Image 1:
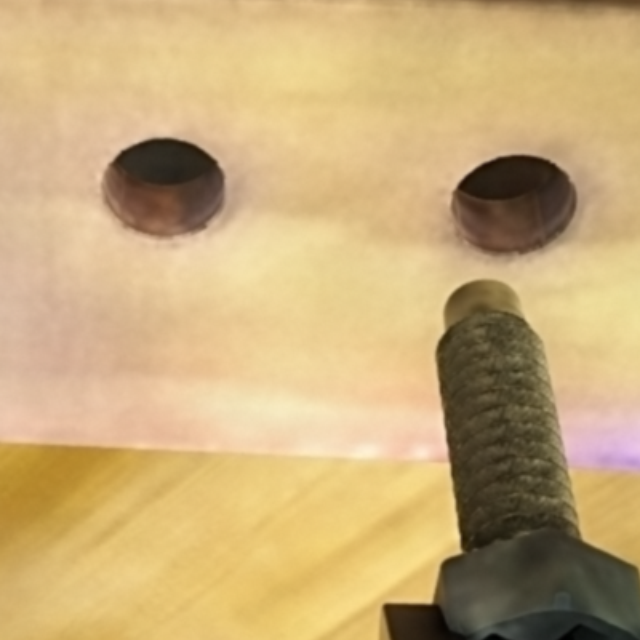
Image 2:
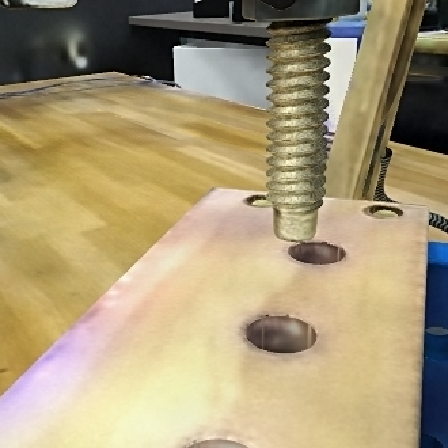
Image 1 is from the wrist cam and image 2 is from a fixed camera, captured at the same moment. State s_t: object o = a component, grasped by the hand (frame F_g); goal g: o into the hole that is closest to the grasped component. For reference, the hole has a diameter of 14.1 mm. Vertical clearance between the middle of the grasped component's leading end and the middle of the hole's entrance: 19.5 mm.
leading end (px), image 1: x=481, y=305
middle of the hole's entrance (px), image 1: x=511, y=206
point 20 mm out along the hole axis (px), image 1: x=532, y=318
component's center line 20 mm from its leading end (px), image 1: x=502, y=434
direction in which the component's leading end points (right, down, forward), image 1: [0.03, -0.72, 0.69]
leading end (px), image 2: x=294, y=234
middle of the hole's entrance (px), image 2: x=281, y=332
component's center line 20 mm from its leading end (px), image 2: x=296, y=137
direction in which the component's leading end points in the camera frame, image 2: [0.06, 0.93, 0.37]
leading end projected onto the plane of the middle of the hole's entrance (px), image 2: x=292, y=319
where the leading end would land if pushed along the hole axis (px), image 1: x=464, y=197
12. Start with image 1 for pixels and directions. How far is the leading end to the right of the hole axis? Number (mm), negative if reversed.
-5.1
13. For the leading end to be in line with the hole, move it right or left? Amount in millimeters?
right, 5.1 mm
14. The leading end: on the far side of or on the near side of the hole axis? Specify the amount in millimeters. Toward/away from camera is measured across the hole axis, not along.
near side, 2.7 mm
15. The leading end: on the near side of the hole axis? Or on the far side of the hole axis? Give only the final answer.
near side
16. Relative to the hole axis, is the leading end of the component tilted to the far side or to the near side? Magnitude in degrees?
near side, 1°
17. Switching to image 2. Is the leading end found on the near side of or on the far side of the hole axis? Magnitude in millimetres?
far side, 5.4 mm
